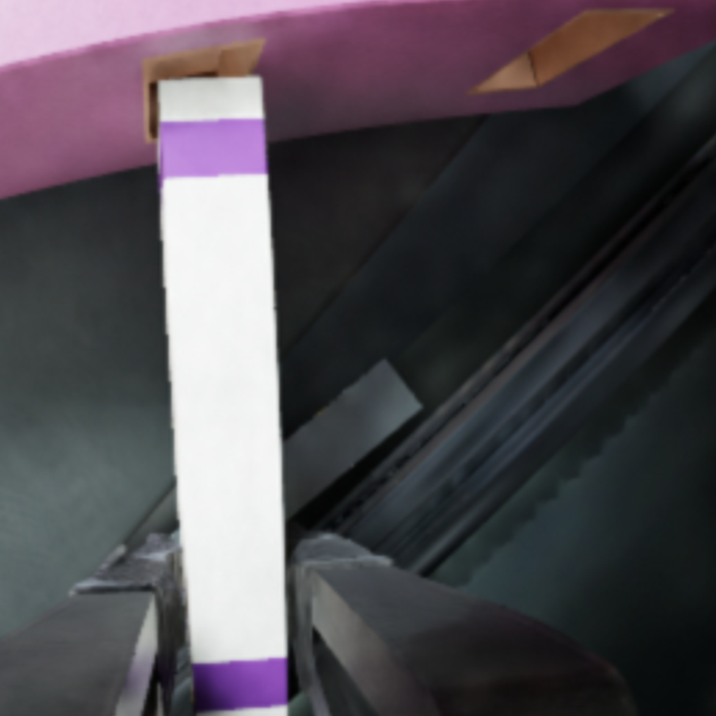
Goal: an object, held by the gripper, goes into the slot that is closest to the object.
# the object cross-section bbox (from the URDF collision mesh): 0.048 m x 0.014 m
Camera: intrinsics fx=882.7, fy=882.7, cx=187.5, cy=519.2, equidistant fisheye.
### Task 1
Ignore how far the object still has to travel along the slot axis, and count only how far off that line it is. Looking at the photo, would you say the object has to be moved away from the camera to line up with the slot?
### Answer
No

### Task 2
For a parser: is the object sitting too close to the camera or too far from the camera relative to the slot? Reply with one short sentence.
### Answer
It is too far from the camera.

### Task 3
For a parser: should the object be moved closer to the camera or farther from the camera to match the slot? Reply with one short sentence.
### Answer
It should be moved closer to the camera.

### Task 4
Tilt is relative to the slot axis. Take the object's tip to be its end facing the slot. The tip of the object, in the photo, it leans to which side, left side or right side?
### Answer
right

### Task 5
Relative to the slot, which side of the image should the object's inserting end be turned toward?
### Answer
Left

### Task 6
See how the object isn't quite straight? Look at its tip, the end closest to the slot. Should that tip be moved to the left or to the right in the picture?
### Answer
Left
